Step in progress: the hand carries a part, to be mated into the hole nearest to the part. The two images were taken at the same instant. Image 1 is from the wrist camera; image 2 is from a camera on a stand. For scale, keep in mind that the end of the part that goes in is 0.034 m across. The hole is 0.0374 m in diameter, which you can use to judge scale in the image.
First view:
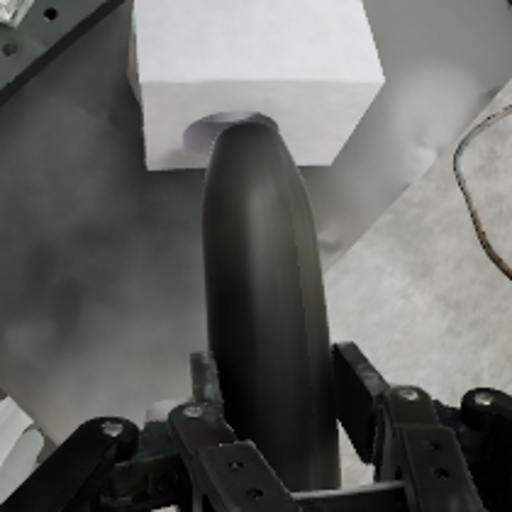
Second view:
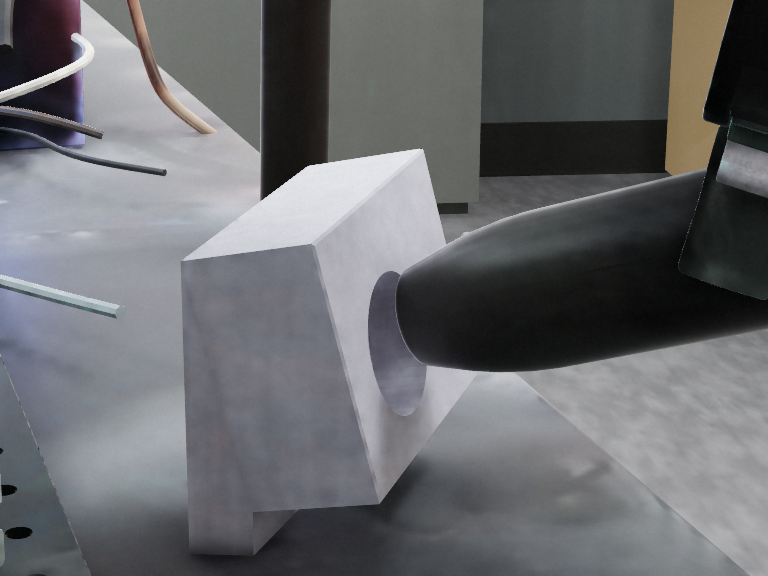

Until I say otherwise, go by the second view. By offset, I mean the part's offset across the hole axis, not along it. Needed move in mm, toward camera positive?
3.1 mm
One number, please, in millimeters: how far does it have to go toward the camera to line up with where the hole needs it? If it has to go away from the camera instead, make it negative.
+3.1 mm
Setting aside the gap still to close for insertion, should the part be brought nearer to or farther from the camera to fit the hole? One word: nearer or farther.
nearer
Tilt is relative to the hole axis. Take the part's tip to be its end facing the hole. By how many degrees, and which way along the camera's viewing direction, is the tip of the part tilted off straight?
3° away from the camera
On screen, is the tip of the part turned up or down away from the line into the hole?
down
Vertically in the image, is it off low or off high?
High
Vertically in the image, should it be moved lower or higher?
Lower
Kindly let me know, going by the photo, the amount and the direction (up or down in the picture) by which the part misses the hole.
Up, 6.1 mm
